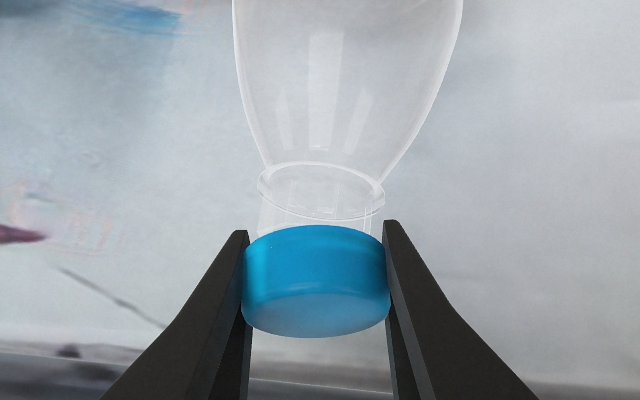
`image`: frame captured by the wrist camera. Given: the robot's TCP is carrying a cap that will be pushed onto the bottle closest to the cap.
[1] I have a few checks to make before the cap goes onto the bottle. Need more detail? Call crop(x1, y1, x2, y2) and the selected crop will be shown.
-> crop(220, 150, 420, 350)
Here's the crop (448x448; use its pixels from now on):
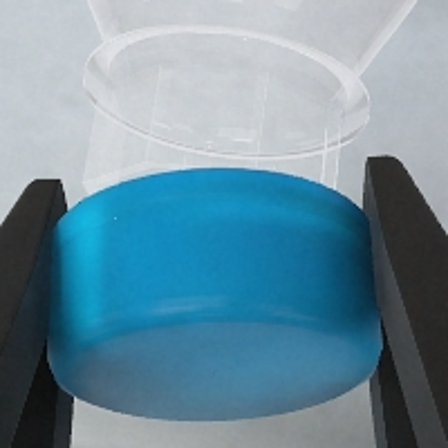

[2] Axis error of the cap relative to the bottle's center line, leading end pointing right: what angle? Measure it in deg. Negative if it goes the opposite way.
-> -8.8

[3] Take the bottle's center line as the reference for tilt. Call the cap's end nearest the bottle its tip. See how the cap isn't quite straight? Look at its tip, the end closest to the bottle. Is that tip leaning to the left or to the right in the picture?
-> Left

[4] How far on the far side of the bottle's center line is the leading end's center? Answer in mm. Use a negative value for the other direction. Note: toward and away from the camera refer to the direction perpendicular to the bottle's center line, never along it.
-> -0.2

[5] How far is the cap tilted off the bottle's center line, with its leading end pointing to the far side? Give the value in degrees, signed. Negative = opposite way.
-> 7.8

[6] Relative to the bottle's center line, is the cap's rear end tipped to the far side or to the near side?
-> Near side

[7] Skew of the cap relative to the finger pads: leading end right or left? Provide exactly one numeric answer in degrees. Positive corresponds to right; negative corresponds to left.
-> -1.3
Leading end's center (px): (211, 241)
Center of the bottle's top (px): (210, 211)
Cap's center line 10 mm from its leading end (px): (214, 334)
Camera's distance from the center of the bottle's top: 12.2 cm
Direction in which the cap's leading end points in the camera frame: [-0.03, -0.85, 0.52]
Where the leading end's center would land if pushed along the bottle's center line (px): (215, 211)
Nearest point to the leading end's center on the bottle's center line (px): (206, 241)
